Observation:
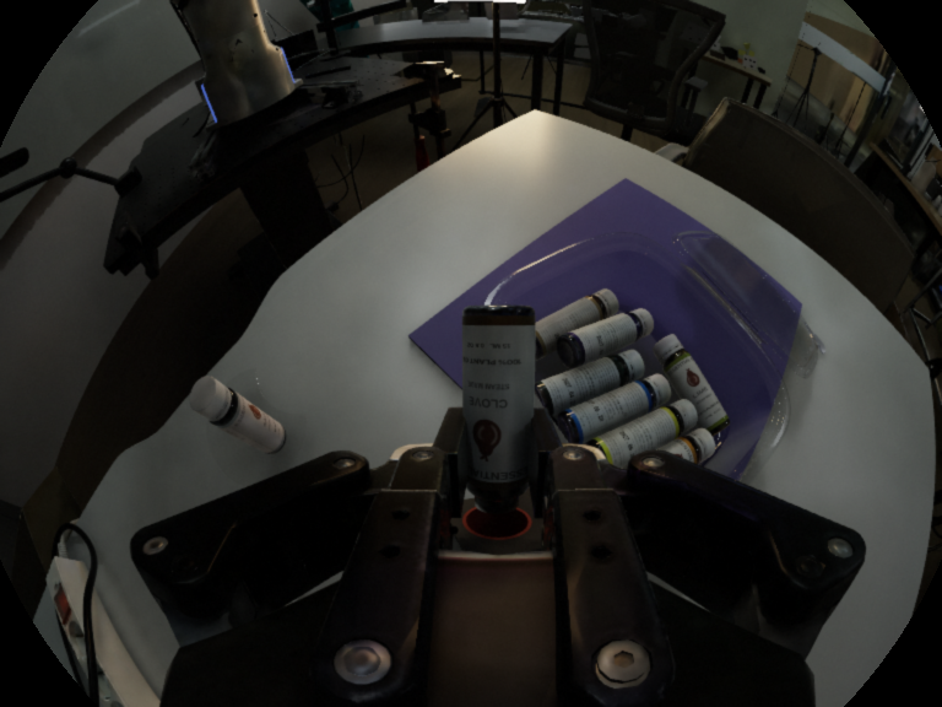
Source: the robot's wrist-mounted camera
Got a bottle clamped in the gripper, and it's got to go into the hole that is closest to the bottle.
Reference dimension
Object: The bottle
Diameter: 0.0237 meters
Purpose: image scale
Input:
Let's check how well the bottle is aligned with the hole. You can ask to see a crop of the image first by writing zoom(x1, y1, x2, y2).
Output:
zoom(310, 260, 730, 680)
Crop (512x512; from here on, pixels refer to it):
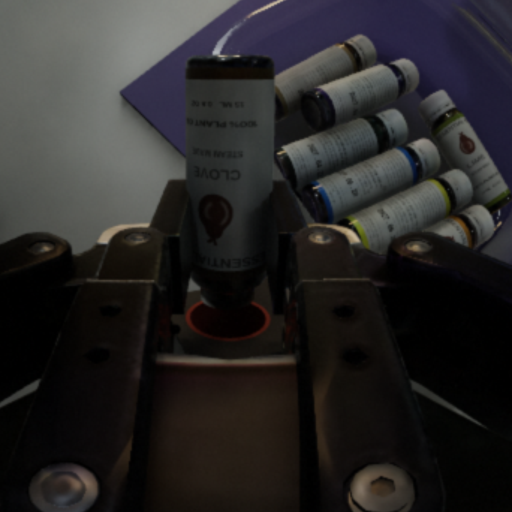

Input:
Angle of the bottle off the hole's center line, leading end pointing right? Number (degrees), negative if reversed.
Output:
1

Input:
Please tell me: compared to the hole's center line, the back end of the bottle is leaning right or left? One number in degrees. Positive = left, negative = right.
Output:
1

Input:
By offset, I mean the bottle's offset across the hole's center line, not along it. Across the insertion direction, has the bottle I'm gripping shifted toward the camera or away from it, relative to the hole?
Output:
It has shifted toward the camera.

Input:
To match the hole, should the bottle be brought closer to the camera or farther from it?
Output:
Farther

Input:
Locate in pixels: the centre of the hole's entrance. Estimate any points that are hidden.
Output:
(228, 317)

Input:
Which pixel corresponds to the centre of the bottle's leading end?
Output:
(227, 296)

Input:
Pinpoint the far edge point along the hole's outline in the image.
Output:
(229, 299)

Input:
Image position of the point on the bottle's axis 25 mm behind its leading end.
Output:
(228, 219)

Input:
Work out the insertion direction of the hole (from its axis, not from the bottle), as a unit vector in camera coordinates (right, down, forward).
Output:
[-0.02, 1.00, 0.09]

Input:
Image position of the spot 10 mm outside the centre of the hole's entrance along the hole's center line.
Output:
(229, 291)

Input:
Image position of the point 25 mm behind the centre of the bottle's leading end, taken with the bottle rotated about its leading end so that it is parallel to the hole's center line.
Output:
(230, 218)

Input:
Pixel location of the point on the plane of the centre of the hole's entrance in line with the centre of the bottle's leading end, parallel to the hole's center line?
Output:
(225, 329)
